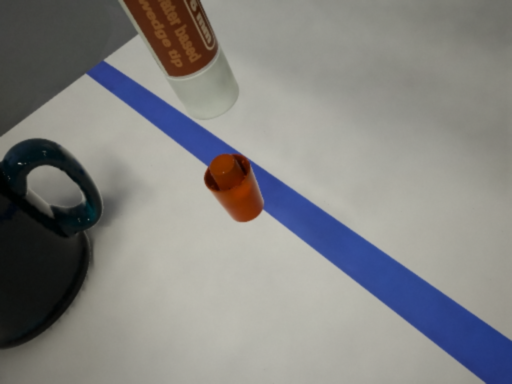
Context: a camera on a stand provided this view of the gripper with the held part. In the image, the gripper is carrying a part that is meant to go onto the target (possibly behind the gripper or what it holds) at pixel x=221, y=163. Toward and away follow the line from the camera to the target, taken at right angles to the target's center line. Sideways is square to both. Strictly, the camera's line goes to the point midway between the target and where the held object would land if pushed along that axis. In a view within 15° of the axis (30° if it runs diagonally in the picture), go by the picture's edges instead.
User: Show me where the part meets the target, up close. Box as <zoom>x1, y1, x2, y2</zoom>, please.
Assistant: <zoom>130, 0, 370, 240</zoom>
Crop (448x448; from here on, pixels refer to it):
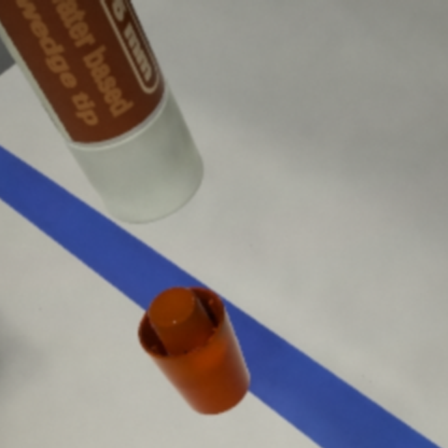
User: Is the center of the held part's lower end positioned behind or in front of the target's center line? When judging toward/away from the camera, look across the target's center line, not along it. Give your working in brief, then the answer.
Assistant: Lower end at (153, 182), target at (171, 304)
Gap along the axis ≈ 29.5 mm
Pushed straight on, it lands at (211, 299)
Its miss has a component of 14.2 px toward the viewer
Scale that way ≈ 3.69 px/mm
Offset = 14.2 / 3.69 = 3.8 mm
Final answer: In front
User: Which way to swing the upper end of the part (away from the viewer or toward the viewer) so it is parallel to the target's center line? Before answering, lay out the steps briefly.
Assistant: Lower end at (153, 182)
30 mm back along its center line: (70, 25)
If it were straight, that would be at (70, 15)
The difference has a component of 8.2 px toward the viewer
At about 3.45 px/mm, that's 8.2 / 3.45 = 2.4 mm
Its upper end leans asin(2.4 / 30) = 5° that way, so its lower end points away from the viewer
Final answer: Away
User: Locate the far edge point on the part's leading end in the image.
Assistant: (136, 152)
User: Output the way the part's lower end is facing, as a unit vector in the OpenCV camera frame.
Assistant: [0.28, 0.52, 0.81]
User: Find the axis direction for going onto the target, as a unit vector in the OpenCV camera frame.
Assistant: [0.29, 0.58, 0.76]
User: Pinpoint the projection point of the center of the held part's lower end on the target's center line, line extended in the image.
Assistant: (107, 190)
